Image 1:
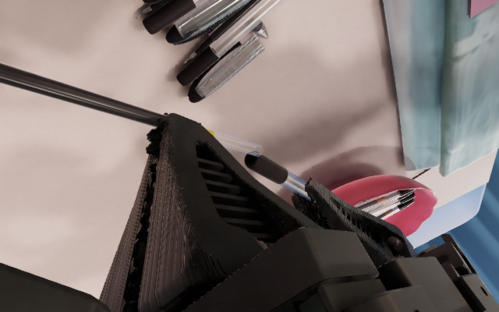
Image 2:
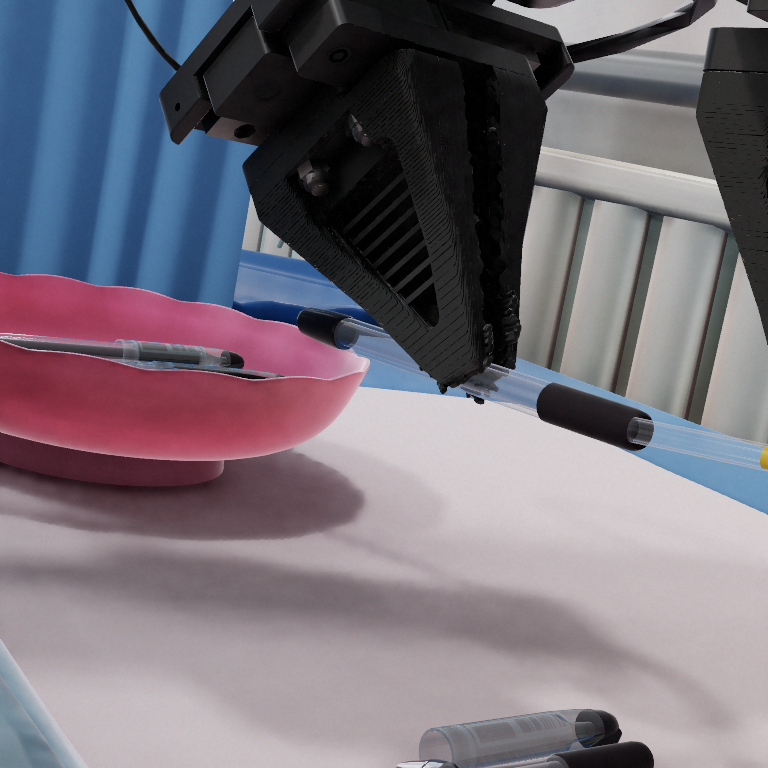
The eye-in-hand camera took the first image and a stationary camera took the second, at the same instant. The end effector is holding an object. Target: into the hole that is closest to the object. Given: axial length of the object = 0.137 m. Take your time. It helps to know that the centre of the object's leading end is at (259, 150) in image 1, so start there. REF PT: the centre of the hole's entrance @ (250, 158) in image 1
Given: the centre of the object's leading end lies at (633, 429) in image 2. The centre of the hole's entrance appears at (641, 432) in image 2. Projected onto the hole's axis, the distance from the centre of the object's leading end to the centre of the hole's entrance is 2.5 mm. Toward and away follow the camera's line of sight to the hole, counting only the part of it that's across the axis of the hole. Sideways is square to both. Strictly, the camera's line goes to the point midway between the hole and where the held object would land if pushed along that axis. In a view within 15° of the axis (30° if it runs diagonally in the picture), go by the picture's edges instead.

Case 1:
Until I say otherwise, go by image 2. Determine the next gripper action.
Tilt the object's rear end 9 degrees toward the bottom of the picture and 6 degrees to the near side, pivoting on its leading end. Shift the object 0.68 cm to the far side. Then slide it straight in.
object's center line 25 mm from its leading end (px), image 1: (221, 139)
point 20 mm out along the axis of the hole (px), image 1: (224, 143)
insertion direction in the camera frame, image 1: [0.61, 0.36, 0.71]
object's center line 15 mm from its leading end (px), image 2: (695, 442)
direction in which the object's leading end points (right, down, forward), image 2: [-0.76, -0.16, 0.63]
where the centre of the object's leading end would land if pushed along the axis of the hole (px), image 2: (624, 426)
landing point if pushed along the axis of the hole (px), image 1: (262, 152)

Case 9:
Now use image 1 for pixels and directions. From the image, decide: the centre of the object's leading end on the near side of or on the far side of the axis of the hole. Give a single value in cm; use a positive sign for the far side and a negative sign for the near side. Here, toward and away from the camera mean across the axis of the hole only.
-0.43

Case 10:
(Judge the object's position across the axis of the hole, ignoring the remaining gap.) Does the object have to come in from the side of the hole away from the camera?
No
